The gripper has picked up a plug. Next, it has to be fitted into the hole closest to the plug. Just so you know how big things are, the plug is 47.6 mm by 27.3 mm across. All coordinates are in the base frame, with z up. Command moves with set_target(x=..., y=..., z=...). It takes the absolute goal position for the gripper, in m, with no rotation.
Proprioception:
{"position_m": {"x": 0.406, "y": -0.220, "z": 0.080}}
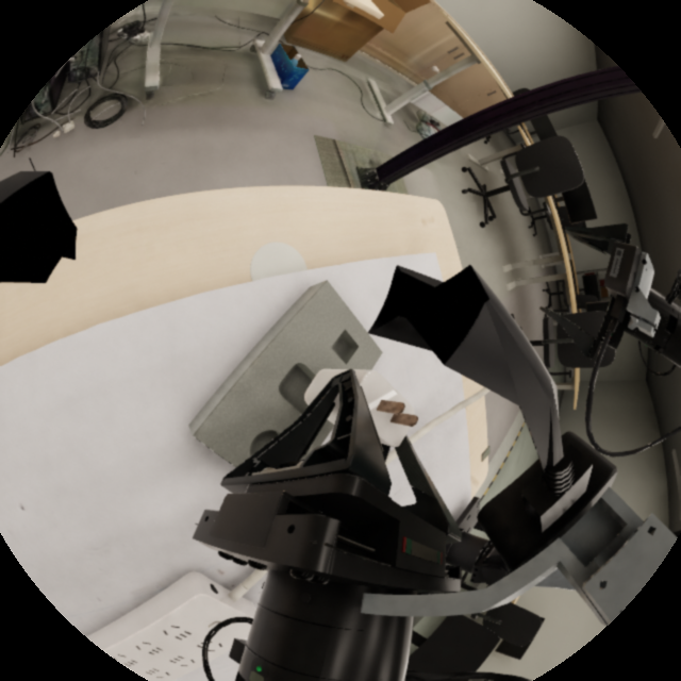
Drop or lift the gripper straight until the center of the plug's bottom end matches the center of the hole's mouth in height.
set_target(x=0.406, y=-0.220, z=0.060)
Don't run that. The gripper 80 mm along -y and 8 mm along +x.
set_target(x=0.414, y=-0.300, z=0.080)
